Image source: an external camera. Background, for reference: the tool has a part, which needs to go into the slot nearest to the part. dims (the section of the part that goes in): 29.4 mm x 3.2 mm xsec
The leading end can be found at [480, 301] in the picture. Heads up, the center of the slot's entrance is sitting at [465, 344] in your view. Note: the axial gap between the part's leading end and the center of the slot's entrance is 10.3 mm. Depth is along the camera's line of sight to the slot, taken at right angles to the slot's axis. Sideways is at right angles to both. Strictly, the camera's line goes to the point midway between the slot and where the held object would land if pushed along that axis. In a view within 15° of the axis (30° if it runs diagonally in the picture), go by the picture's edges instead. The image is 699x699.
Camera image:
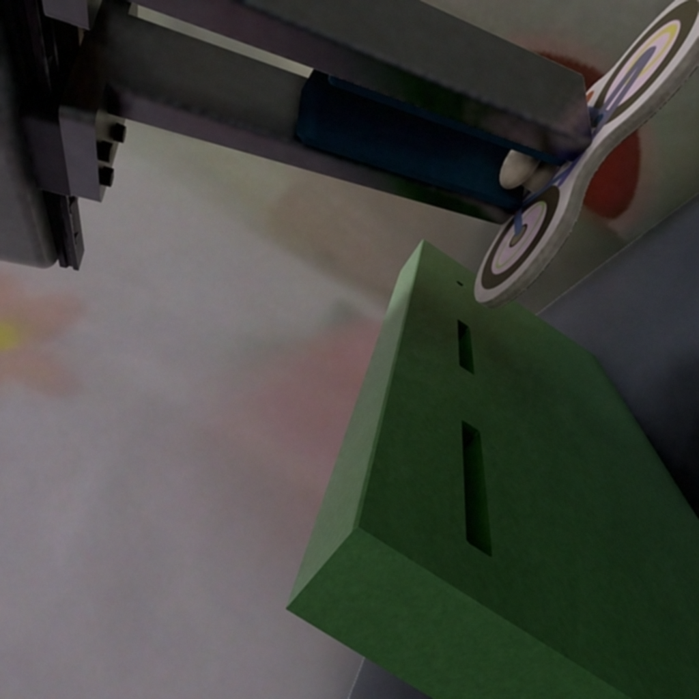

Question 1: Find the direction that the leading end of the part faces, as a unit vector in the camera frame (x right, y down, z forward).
[-0.51, 0.76, 0.39]
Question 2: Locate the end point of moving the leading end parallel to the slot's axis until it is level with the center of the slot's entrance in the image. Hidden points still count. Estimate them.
[452, 335]
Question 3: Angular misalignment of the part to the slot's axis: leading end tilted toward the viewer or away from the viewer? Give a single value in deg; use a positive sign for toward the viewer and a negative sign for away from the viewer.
1
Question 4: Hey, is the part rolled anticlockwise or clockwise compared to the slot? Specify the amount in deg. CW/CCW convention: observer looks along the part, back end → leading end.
6° anticlockwise
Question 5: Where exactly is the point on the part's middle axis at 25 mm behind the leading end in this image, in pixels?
[552, 206]
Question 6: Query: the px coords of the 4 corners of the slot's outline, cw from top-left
[457, 319], [469, 327], [474, 375], [459, 365]
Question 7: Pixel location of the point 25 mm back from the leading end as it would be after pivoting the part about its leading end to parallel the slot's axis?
[554, 208]
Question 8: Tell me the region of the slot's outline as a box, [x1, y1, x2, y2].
[457, 319, 474, 375]
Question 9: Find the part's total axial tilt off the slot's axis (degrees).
1
